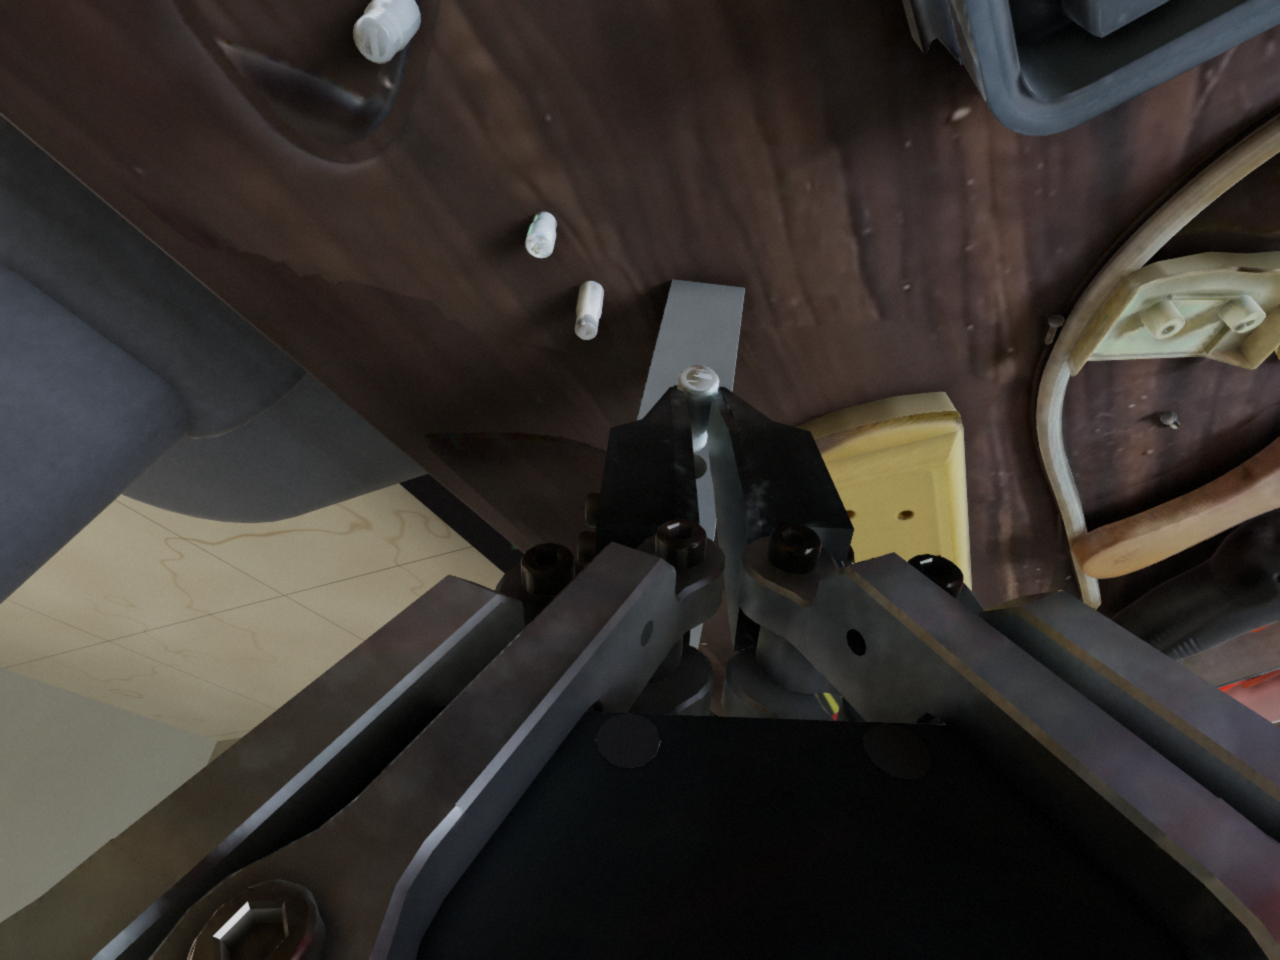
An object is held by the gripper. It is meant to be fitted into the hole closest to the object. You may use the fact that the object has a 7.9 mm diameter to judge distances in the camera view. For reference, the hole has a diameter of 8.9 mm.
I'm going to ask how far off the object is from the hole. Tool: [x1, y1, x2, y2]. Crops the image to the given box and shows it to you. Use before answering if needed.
[580, 310, 830, 560]
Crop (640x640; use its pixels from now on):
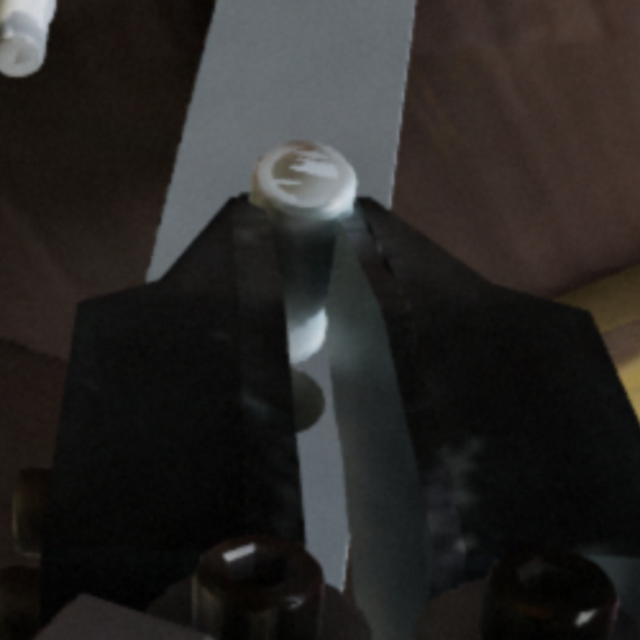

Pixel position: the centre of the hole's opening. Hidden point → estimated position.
[279, 400]

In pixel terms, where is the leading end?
[284, 335]

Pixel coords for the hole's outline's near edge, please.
[275, 435]

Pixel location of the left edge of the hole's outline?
[233, 394]

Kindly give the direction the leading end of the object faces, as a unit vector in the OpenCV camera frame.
[-0.01, 0.58, 0.82]

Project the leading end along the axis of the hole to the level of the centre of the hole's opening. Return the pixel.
[268, 478]

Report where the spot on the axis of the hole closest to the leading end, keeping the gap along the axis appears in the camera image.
[296, 255]

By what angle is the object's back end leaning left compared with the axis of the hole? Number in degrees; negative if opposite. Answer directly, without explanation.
0

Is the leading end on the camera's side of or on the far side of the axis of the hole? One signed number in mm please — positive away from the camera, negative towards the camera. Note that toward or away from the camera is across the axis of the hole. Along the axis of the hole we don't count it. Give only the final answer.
-9.8

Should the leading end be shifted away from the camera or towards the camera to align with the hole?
Away

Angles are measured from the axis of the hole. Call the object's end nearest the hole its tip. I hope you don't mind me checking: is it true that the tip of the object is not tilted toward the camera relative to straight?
Yes

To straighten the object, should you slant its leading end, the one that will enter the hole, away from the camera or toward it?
toward
